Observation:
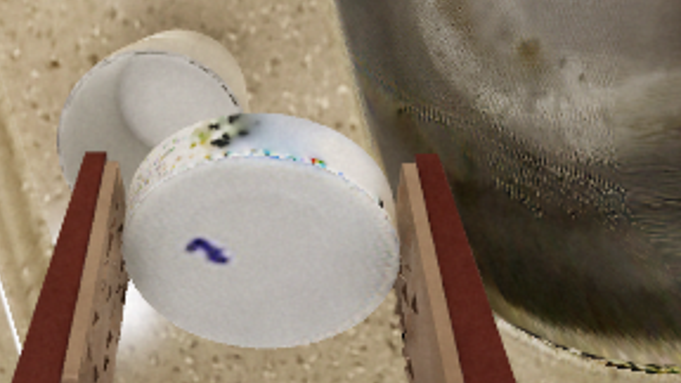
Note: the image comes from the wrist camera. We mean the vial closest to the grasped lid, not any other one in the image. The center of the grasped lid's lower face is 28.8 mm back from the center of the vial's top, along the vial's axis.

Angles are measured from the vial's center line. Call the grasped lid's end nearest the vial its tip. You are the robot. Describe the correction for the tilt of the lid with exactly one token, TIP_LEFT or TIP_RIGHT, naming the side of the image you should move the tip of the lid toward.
TIP_RIGHT
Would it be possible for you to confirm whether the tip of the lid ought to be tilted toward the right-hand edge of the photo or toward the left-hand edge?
It ought to be tilted toward the right-hand edge.
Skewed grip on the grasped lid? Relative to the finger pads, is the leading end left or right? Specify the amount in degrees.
0°
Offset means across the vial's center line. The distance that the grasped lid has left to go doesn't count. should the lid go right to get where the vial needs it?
no
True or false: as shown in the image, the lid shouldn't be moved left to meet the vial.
False
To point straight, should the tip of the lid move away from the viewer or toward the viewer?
away
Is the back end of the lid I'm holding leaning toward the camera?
No.
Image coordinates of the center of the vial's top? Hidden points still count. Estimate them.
[152, 145]
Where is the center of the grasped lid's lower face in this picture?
[258, 214]
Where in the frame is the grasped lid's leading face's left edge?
[129, 188]
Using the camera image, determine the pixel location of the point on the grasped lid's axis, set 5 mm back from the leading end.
[258, 237]
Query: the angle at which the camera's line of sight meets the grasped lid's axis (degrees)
45°
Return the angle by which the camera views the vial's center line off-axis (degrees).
17°
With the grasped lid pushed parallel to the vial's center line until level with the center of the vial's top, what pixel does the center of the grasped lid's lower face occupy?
[261, 165]
